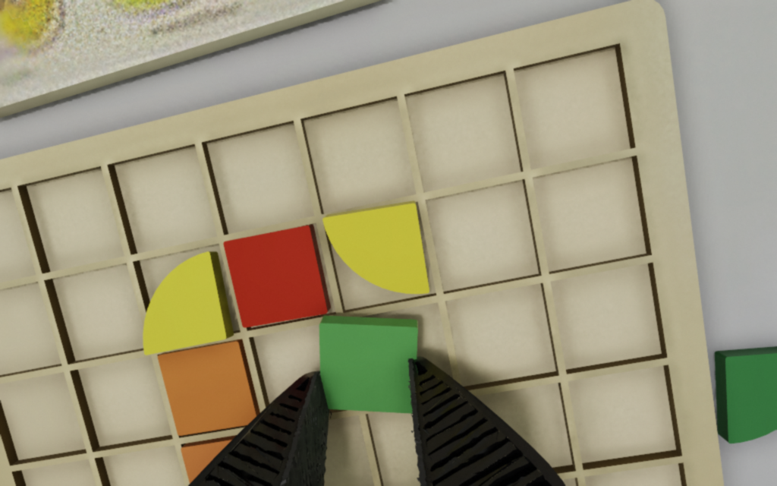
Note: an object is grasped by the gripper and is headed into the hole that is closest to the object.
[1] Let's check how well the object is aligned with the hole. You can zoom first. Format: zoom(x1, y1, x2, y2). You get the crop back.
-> zoom(240, 226, 500, 486)
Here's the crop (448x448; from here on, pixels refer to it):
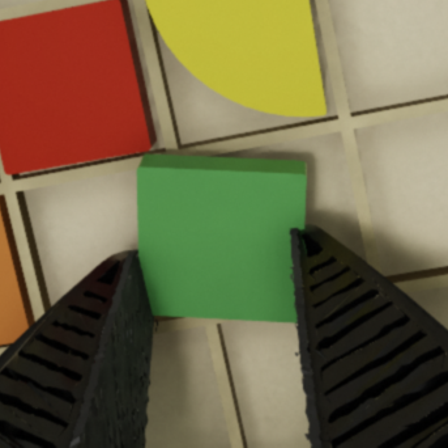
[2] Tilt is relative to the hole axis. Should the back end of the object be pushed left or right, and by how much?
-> Left, 3°
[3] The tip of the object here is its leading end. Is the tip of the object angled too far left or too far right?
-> Too far left
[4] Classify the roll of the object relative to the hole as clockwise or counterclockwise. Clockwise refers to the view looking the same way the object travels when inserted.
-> clockwise
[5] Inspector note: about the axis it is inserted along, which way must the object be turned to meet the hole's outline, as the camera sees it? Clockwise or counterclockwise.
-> counterclockwise
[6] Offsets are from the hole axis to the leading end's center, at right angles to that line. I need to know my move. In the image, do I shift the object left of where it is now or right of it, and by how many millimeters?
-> Right of it, 8.3 mm
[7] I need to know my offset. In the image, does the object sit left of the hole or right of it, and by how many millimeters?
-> Left of it, 8.3 mm
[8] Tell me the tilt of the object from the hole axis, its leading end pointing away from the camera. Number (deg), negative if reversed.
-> -8
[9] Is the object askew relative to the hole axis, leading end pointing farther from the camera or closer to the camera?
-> closer
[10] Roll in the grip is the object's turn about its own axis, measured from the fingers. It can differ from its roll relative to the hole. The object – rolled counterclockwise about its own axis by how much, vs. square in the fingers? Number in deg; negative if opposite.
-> -12
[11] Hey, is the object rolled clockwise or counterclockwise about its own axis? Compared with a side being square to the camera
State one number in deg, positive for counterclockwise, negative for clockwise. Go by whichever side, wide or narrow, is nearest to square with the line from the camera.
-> 9
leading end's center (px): [223, 231]
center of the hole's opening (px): [276, 223]
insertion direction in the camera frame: [0.08, -0.11, 0.99]
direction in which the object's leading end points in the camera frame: [0.06, -0.26, 0.96]
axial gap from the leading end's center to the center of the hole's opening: 6.3 mm
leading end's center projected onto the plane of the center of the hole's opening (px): [227, 217]
